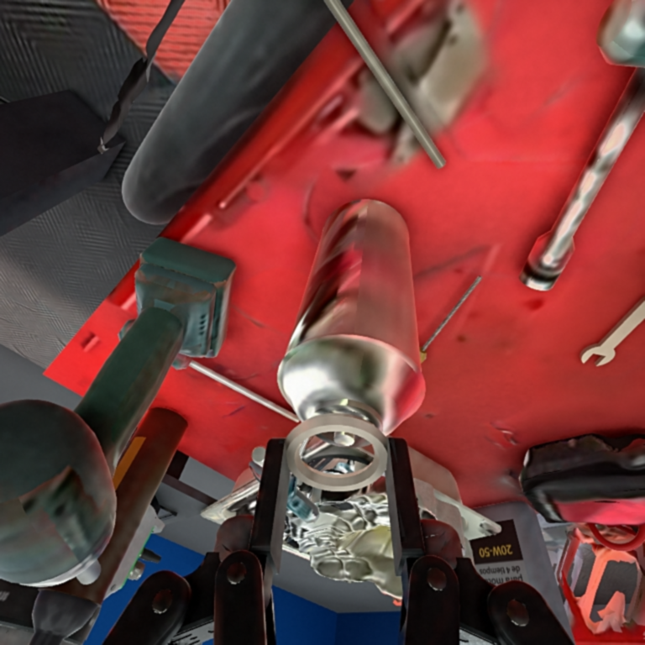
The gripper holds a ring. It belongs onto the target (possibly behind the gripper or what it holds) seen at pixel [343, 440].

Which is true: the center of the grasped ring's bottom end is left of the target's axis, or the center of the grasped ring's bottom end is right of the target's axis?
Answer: Left

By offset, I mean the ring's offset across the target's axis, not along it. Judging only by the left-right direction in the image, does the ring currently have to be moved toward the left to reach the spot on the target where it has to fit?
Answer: No

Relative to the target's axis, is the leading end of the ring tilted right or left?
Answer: Left

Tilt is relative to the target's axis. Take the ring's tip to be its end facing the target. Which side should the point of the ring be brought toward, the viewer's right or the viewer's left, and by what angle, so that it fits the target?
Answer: The viewer's right, 5°

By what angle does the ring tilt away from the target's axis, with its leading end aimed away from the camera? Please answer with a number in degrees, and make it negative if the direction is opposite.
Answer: 9

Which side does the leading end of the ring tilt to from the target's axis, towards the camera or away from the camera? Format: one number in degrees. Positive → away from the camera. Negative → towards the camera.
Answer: 9

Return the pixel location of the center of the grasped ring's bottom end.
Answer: (336, 448)

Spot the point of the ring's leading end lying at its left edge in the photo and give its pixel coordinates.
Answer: (285, 444)

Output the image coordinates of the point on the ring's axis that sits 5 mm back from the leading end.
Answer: (336, 459)

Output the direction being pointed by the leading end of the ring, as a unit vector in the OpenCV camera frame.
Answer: [0.05, -0.52, 0.85]

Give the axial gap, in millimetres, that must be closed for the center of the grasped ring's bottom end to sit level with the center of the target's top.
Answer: 3.6 mm

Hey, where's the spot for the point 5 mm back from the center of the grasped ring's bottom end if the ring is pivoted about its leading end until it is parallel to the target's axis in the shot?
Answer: (335, 460)

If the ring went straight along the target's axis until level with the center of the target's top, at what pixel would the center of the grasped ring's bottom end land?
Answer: (337, 440)
